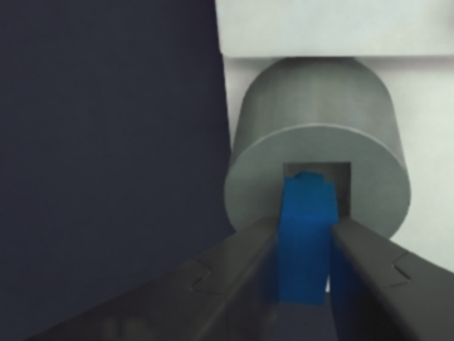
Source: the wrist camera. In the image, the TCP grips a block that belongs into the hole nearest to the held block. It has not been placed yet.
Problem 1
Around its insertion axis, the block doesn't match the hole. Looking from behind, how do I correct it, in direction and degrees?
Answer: Counter-clockwise by 10°
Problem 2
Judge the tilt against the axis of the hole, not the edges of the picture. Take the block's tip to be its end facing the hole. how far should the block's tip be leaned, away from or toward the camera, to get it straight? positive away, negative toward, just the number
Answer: -15°
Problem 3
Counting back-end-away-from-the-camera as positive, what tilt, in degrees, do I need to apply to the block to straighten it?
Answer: 15 degrees
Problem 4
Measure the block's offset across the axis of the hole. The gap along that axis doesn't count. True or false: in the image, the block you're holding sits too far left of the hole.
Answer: True
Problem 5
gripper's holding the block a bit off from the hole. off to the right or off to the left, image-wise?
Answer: to the left
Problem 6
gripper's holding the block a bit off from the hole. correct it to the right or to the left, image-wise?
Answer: to the right
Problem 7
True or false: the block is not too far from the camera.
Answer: True
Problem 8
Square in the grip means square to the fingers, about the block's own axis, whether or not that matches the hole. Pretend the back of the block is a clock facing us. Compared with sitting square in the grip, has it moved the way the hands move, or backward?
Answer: It has moved the way the hands move, 9°.
